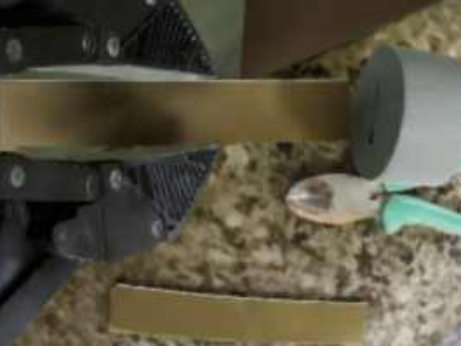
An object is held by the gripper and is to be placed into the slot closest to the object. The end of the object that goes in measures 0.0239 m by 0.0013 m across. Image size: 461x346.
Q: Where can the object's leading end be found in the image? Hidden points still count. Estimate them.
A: (349, 109)

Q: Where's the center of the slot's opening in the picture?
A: (374, 112)

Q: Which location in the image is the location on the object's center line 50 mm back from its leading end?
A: (223, 112)

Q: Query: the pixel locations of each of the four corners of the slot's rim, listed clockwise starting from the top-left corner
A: (377, 80), (379, 79), (371, 145), (369, 144)

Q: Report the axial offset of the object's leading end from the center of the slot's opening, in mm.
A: 5.5 mm

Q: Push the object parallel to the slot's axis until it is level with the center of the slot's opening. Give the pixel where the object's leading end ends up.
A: (362, 111)

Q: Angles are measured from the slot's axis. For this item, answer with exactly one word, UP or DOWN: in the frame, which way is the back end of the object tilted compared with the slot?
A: DOWN

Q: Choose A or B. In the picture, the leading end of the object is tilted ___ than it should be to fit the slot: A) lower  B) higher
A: B

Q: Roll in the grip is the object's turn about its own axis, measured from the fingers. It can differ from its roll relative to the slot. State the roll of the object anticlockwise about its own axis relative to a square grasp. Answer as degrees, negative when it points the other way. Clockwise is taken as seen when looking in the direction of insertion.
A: -1.1

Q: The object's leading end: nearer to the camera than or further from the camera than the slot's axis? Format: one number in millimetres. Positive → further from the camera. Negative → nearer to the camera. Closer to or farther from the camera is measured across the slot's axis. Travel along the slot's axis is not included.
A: 12.7

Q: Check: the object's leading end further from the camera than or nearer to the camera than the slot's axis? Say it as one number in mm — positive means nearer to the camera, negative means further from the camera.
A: -12.7

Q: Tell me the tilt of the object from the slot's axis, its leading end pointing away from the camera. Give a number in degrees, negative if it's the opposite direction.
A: 0.2
